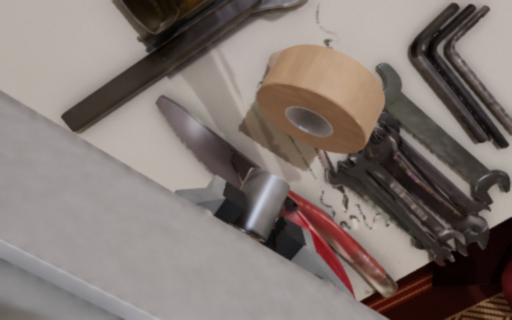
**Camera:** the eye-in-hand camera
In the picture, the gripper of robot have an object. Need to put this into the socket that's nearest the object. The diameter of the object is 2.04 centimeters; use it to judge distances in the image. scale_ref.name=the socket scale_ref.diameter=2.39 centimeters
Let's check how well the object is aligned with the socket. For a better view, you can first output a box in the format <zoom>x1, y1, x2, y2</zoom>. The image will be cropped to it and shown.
<zoom>160, 30, 380, 250</zoom>
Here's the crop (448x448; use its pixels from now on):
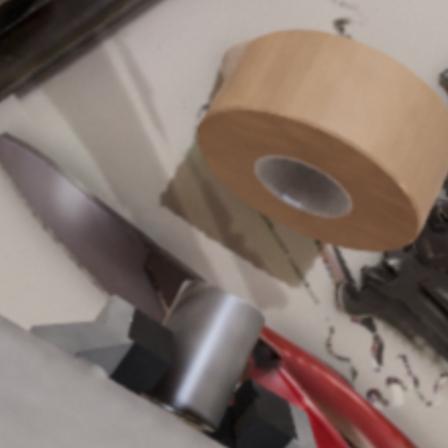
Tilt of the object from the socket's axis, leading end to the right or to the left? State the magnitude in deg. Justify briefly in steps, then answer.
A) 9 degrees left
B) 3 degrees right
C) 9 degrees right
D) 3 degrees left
Leading end at (224, 300)
20 mm back along its center line: (186, 383)
If it were straight, that would be at (181, 380)
The difference has a component of 5.3 px to the right
At about 4.67 px/mm, that's 5.3 / 4.67 = 1.1 mm
Its tail end leans asin(1.1 / 20) = 3° that way, so its leading end points to the left
=> D
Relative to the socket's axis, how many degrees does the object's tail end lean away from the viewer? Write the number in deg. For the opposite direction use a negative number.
0
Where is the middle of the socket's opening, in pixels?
(302, 187)
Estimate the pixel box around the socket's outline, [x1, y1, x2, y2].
[258, 157, 348, 215]
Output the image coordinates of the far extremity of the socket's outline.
(292, 204)
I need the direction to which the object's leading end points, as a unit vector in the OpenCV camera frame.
[0.43, -0.87, 0.25]
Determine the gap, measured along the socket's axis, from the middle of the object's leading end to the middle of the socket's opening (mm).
34.5
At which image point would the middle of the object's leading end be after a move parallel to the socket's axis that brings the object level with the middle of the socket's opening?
(292, 175)
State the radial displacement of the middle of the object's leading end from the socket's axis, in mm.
5.2
